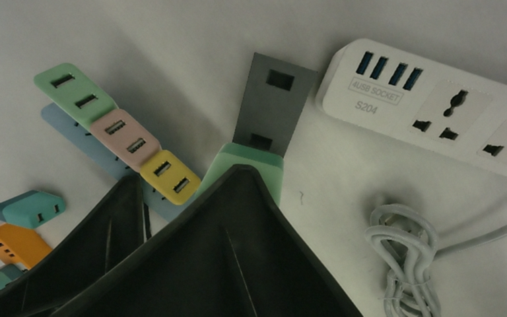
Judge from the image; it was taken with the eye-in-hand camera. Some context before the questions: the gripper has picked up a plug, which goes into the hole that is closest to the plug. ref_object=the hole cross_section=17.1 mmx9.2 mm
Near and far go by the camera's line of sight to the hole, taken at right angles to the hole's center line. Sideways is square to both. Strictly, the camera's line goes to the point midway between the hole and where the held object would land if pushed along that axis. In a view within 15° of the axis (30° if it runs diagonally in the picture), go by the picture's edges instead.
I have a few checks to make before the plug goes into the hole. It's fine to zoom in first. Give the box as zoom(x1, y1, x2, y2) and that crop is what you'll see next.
zoom(200, 100, 300, 200)
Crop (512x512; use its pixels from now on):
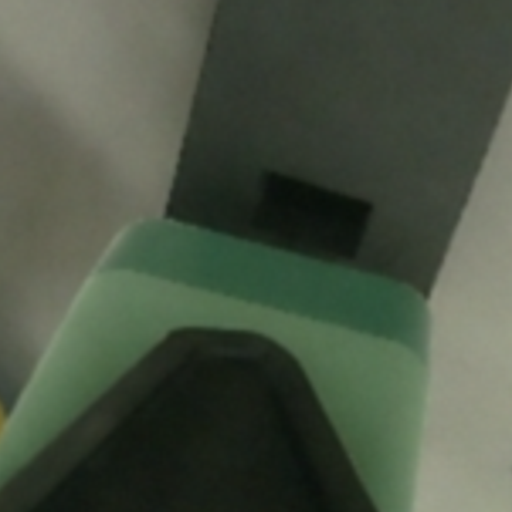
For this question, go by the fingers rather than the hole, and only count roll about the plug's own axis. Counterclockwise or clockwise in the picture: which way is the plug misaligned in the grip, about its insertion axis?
counterclockwise
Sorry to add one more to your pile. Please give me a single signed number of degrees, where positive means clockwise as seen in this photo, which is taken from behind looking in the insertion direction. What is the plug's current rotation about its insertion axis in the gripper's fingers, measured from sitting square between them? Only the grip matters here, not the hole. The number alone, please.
-9
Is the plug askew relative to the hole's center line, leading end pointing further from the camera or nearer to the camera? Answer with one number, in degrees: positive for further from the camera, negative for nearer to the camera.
-14
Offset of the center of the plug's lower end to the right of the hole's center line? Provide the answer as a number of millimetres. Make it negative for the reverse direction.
-1
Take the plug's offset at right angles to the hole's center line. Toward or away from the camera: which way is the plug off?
Away from the camera
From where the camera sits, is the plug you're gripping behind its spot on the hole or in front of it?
Behind
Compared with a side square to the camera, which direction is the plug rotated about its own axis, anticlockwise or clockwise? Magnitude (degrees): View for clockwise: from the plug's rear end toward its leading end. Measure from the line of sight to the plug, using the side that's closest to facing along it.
Anticlockwise, 4 degrees
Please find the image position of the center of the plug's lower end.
(285, 257)
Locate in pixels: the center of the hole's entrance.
(308, 214)
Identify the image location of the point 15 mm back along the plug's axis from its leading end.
(265, 319)
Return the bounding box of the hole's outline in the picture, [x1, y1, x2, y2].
[245, 168, 374, 260]
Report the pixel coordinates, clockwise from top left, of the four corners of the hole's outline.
(262, 168), (374, 204), (354, 260), (245, 224)
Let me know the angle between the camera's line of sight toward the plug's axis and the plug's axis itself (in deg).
35 degrees
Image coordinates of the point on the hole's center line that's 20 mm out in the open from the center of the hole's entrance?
(289, 259)
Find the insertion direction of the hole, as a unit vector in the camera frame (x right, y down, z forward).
[0.15, -0.37, 0.92]
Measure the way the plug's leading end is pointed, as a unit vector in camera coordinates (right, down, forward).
[0.19, -0.59, 0.79]
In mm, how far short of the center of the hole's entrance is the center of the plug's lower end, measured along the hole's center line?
3 mm
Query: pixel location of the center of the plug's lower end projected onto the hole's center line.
(306, 221)
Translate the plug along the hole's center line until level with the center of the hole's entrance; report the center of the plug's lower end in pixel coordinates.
(288, 251)
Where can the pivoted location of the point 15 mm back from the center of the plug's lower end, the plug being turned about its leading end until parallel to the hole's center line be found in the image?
(269, 294)
